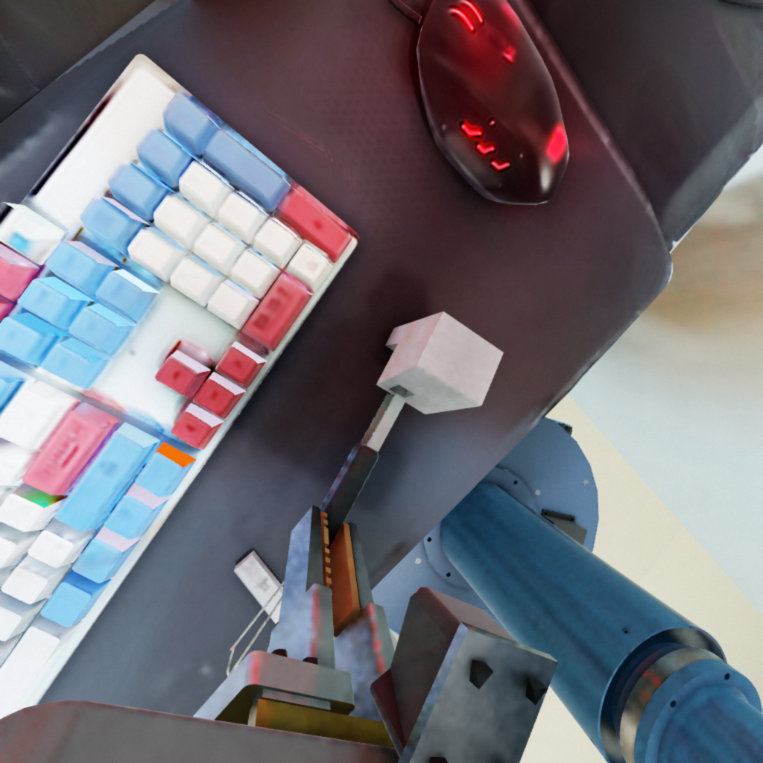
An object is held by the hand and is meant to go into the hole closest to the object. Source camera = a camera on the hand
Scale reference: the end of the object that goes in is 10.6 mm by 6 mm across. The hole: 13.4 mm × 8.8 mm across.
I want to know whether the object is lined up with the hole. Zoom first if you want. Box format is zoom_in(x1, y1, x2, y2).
zoom_in(340, 340, 460, 460)
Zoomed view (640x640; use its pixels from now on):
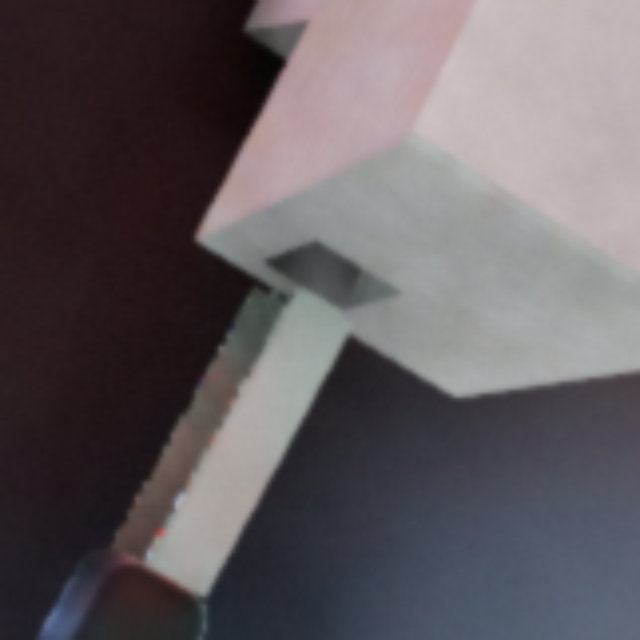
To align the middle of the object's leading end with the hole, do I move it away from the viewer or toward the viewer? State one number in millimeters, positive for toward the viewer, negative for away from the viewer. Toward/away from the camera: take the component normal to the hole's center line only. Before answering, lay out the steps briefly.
Leading end at [305, 300], hole at [329, 277]
Gap along the axis ≈ 2.3 mm
Pushed straight in, it lands at [316, 277]
Its miss has a component of 6.5 px away from the viewer
Scale that way ≈ 3.32 px/mm
Offset = 6.5 / 3.32 = 2.0 mm
=> 2.0
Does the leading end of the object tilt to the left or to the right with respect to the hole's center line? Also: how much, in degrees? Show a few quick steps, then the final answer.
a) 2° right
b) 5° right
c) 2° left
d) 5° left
Leading end at [305, 300]
20 mm back along its center line: [194, 503]
If it were straight, that would be at [202, 504]
The difference has a component of 8.3 px to the left
At about 11.84 px/mm, that's 8.3 / 11.84 = 0.7 mm
Its back end leans asin(0.7 / 20) = 2° that way, so its leading end points to the right
=> a
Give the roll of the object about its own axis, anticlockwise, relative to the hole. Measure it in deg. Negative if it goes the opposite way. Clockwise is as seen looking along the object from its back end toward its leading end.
-4
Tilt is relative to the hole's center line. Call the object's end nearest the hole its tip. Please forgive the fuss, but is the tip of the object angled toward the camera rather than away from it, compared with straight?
Yes
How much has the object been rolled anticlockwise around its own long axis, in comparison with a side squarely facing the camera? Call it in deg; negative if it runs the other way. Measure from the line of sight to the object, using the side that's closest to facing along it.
-19
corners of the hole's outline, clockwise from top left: [261, 261], [316, 239], [403, 293], [342, 311]
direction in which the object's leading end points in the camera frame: [0.48, -0.86, 0.18]
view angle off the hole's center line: 73°
